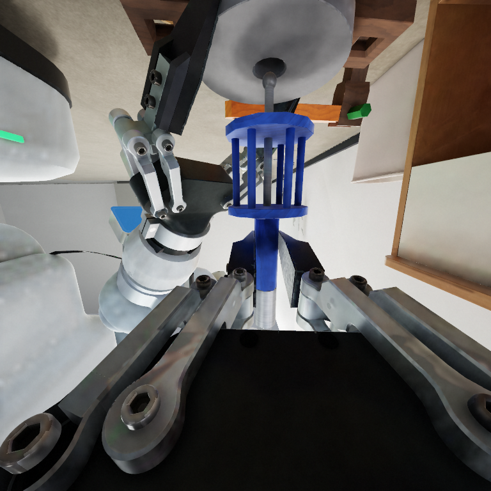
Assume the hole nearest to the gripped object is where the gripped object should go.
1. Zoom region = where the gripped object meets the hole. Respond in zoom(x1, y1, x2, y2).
zoom(210, 30, 320, 140)
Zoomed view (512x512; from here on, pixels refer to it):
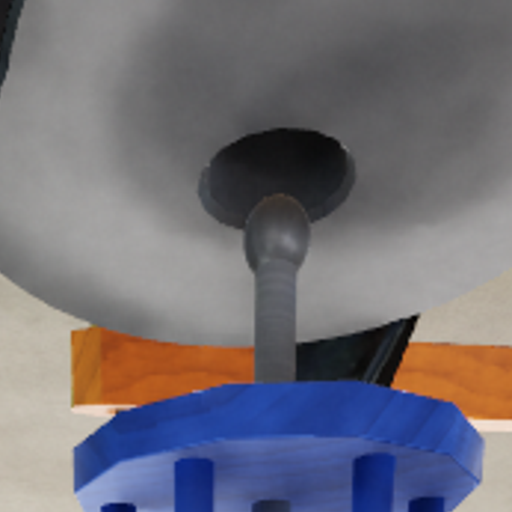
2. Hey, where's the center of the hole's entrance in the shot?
(276, 184)
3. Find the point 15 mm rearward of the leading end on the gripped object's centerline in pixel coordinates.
(274, 348)
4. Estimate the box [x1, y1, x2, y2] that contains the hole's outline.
[203, 131, 351, 229]
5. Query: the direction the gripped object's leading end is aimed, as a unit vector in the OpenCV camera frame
[-0.01, -0.96, -0.27]
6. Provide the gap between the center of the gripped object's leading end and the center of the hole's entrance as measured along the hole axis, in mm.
2.5
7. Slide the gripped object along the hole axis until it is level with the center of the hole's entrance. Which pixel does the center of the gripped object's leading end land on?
(277, 173)
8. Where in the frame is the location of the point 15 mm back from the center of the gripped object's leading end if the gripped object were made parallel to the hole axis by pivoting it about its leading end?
(276, 346)
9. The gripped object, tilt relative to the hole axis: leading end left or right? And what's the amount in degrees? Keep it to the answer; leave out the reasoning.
1° right
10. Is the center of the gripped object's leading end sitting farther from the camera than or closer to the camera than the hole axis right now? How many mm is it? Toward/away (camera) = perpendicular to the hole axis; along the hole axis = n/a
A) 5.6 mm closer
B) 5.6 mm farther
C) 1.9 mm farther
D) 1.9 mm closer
D
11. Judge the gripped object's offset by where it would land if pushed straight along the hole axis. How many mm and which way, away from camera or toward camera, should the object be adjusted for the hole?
1.9 mm away from the camera.
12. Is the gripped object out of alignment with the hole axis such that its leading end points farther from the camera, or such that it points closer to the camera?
closer
